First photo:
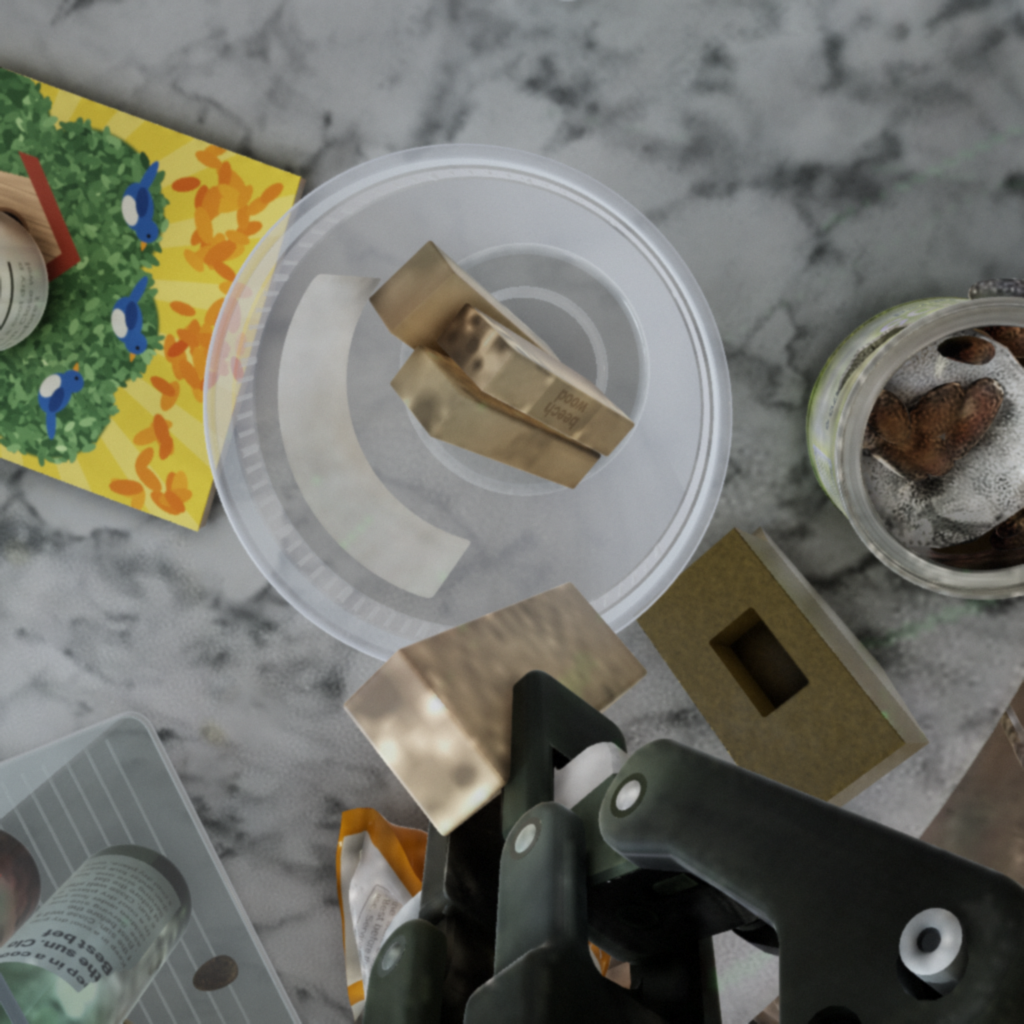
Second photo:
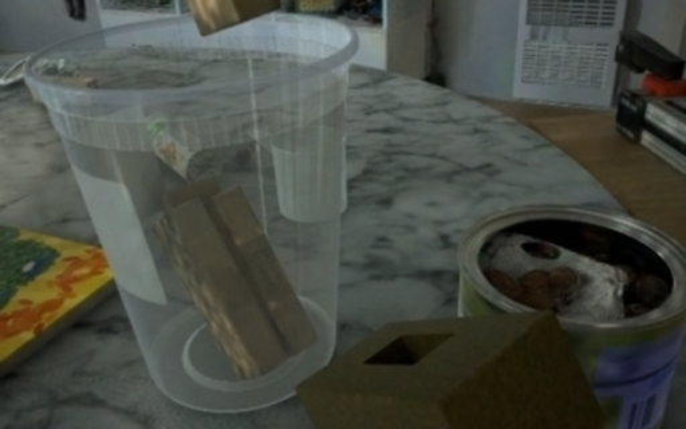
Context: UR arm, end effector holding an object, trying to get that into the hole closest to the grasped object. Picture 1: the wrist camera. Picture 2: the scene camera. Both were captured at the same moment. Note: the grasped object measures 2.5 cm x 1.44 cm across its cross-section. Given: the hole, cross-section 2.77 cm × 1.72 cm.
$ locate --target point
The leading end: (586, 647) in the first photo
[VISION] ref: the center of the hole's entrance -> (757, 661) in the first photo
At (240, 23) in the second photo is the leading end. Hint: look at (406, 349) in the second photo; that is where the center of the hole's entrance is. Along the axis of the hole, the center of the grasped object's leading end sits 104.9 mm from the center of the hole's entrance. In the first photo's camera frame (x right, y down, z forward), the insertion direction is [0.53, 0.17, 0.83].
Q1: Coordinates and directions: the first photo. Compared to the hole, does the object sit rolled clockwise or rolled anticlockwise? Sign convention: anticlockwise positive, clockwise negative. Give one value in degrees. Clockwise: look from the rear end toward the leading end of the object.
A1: 1
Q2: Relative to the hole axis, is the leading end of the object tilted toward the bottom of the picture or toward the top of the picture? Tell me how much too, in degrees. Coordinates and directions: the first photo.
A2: Up, 13°
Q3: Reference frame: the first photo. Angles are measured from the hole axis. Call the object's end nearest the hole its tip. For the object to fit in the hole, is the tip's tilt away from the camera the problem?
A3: Yes
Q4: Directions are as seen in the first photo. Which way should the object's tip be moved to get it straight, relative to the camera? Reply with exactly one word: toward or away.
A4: toward
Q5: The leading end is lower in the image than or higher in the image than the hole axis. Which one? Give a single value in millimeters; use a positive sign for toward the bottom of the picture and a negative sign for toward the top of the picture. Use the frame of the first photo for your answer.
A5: 2.5
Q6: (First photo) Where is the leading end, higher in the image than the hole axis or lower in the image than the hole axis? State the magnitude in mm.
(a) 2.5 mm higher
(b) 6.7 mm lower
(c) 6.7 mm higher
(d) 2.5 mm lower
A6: d
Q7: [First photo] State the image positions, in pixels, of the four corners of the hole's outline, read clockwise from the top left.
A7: (708, 642), (751, 606), (810, 682), (763, 718)
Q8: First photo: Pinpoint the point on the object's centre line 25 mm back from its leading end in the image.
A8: (542, 672)
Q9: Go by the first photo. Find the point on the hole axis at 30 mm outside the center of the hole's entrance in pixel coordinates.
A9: (719, 655)
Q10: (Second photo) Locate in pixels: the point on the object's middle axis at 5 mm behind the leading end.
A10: (234, 5)
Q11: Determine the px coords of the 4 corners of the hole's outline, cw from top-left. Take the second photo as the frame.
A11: (361, 363), (401, 335), (455, 333), (412, 365)
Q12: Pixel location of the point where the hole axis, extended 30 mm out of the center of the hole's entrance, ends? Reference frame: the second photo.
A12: (360, 258)
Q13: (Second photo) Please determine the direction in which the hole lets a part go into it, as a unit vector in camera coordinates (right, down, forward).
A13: [0.45, 0.89, 0.05]
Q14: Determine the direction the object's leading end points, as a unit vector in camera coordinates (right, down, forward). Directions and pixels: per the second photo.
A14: [0.32, 0.89, 0.32]
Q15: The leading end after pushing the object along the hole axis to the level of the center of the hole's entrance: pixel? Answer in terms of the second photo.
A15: (406, 351)
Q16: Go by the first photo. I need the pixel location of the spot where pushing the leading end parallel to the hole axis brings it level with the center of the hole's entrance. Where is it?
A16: (757, 670)
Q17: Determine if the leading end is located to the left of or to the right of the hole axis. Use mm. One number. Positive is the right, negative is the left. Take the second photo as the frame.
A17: -0.5
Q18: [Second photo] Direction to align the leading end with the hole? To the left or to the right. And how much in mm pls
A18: Right, 0.5 mm
